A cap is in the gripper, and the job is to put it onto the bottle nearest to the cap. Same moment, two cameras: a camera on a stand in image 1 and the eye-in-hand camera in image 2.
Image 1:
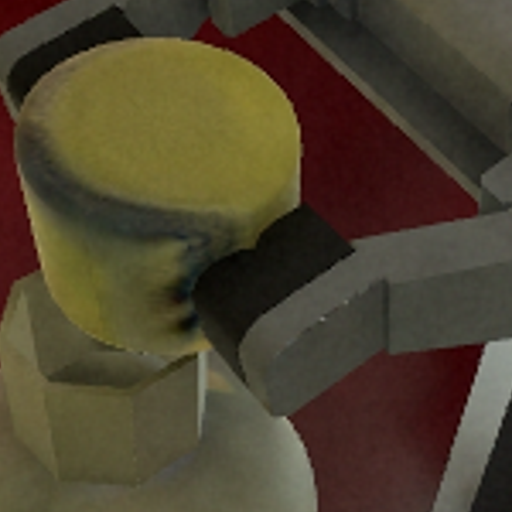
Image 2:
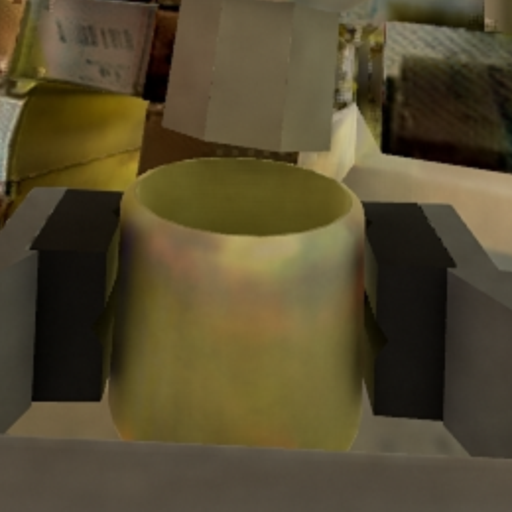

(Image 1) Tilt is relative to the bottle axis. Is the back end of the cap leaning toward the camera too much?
Yes
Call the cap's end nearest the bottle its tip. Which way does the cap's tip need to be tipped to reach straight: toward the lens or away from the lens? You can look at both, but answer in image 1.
Toward the lens, by 7°.
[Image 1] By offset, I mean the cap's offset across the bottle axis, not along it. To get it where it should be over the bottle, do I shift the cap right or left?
left
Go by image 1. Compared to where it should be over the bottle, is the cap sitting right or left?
right
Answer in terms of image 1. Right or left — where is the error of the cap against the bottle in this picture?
Right
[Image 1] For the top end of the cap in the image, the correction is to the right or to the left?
right
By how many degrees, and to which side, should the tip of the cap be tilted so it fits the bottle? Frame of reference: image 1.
2° to the left
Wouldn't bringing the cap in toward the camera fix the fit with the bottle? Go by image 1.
Yes
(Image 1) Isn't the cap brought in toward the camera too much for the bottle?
No
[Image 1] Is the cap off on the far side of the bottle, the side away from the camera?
Yes
